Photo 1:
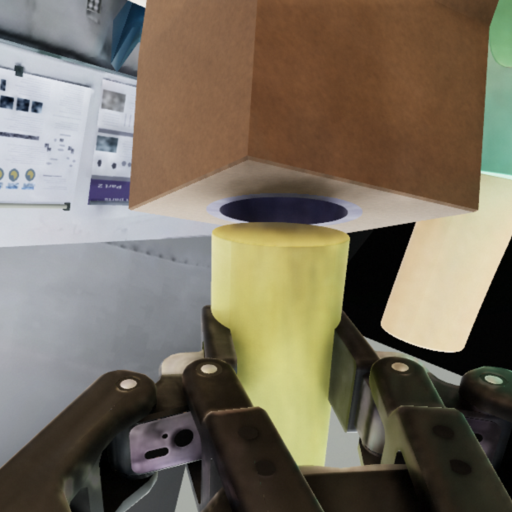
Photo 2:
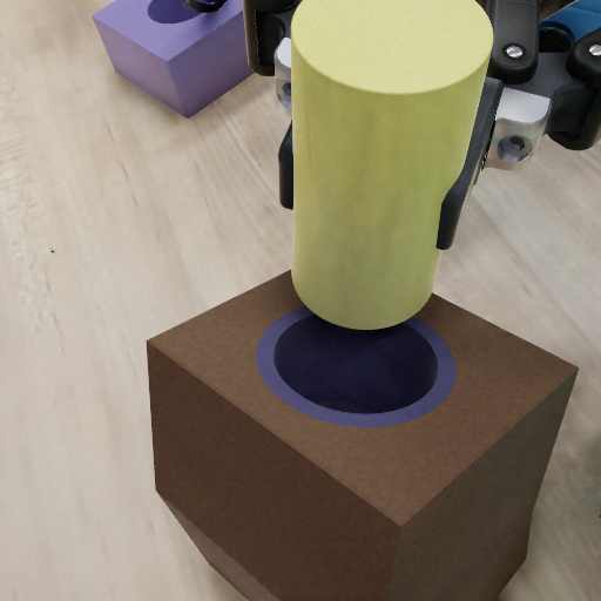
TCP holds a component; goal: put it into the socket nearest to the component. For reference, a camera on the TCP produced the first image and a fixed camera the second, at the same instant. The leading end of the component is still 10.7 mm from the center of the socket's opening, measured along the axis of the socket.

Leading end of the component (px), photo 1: (279, 232)
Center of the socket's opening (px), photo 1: (282, 212)
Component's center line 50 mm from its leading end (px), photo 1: (268, 392)
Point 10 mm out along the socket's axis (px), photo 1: (280, 243)
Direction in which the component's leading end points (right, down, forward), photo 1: [0.00, -0.94, -0.33]
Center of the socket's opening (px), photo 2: (356, 357)
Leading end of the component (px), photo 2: (363, 270)
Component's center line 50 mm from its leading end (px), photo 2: (379, 125)
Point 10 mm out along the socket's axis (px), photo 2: (360, 324)
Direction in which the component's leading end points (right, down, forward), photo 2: [-0.01, 0.59, 0.80]
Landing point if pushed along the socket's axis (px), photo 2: (359, 304)
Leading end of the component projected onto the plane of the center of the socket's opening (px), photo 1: (281, 194)

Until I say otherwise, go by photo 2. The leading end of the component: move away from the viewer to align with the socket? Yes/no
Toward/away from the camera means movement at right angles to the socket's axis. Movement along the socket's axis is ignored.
No

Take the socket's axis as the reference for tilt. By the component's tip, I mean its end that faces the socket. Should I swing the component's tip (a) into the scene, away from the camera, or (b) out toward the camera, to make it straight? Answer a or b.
b

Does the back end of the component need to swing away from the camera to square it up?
Yes

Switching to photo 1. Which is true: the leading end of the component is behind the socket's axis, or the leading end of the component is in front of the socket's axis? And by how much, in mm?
In front, 24 mm

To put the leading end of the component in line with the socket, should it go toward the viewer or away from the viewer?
Away

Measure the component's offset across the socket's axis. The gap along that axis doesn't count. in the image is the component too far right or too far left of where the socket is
too far left

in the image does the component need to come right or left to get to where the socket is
right
